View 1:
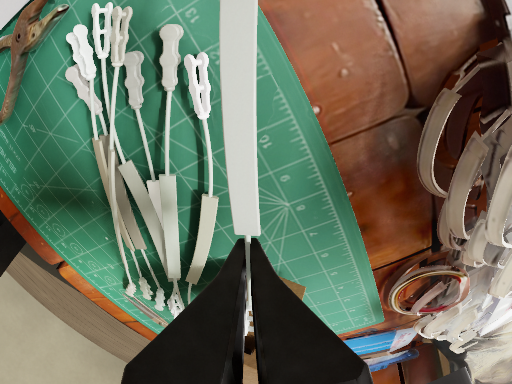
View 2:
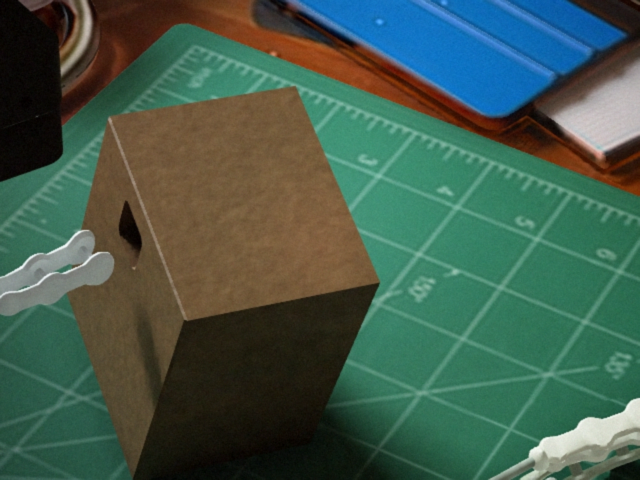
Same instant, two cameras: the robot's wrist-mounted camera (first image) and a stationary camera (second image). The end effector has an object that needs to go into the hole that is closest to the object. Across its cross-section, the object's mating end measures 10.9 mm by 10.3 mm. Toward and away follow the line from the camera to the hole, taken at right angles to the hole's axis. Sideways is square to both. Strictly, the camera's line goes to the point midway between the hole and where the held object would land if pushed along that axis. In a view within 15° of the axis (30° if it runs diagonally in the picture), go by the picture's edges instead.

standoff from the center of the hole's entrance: 5.1 mm
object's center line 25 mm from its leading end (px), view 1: (250, 312)
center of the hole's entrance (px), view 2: (129, 235)
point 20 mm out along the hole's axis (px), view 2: (47, 250)

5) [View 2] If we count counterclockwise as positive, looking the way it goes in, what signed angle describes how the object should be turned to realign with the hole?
-11°

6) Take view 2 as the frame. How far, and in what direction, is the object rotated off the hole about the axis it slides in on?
11 degrees counterclockwise

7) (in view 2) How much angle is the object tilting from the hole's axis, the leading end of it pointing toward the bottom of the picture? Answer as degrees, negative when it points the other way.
-11

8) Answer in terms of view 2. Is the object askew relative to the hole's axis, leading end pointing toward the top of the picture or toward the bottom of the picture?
up
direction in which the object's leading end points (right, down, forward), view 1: [0.05, 0.85, 0.53]

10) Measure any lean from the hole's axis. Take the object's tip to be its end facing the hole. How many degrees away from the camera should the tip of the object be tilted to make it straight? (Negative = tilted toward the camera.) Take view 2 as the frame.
-9°
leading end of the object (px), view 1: (252, 332)
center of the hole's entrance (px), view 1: (246, 342)
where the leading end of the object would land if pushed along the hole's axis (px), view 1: (251, 335)

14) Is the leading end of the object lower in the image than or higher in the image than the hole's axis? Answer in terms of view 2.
lower
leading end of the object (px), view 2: (104, 252)
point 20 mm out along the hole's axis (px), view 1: (252, 331)
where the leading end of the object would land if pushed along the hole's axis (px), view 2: (124, 248)

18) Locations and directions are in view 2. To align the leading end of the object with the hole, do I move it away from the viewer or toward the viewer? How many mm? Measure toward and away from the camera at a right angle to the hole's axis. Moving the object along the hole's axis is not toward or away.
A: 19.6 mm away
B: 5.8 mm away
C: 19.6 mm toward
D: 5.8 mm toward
D

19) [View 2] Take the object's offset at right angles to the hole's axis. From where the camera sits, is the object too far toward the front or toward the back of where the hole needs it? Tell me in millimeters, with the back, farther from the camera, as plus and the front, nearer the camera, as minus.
+5.8 mm
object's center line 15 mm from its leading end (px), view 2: (48, 275)

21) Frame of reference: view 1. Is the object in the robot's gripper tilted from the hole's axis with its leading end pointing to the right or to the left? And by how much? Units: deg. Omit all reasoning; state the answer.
14° right

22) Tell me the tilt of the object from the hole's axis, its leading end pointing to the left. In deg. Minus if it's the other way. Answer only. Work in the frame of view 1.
-14

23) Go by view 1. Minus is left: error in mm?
0.6 mm
